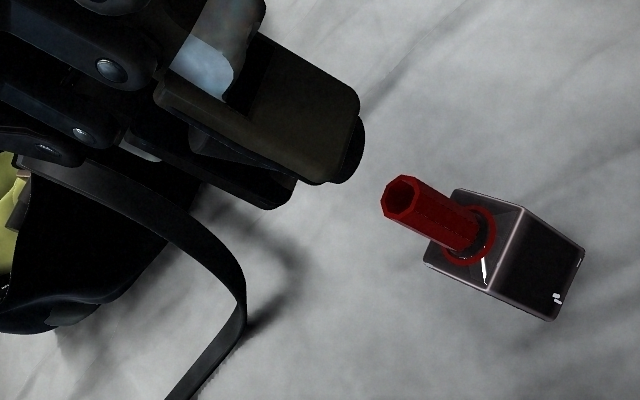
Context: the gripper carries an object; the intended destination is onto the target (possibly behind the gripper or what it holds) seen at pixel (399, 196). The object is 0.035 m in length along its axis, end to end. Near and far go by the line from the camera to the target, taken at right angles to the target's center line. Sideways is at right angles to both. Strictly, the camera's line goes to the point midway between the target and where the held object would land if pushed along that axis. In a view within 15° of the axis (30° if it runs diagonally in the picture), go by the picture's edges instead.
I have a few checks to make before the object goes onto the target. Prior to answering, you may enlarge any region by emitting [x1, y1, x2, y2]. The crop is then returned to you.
[300, 70, 470, 240]
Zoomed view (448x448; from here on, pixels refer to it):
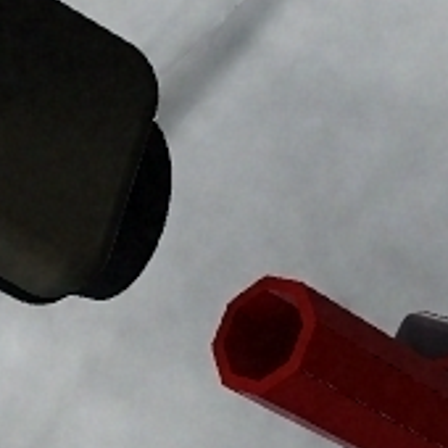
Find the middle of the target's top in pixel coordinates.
(262, 334)
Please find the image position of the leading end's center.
(118, 207)
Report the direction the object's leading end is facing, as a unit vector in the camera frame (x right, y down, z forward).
[0.85, 0.17, 0.49]
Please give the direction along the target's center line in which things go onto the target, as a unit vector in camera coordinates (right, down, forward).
[0.71, 0.34, 0.62]
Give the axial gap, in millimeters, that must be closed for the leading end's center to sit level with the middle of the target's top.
23 mm
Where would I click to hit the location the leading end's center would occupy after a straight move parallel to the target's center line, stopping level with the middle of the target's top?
(277, 300)
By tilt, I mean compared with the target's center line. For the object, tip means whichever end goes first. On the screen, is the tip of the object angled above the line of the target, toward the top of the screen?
Yes
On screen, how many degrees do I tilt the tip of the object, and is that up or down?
13°, down
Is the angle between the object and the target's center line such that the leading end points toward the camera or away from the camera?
Toward
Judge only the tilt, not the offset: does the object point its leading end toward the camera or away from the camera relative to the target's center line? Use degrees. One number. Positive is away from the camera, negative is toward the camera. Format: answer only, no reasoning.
-6
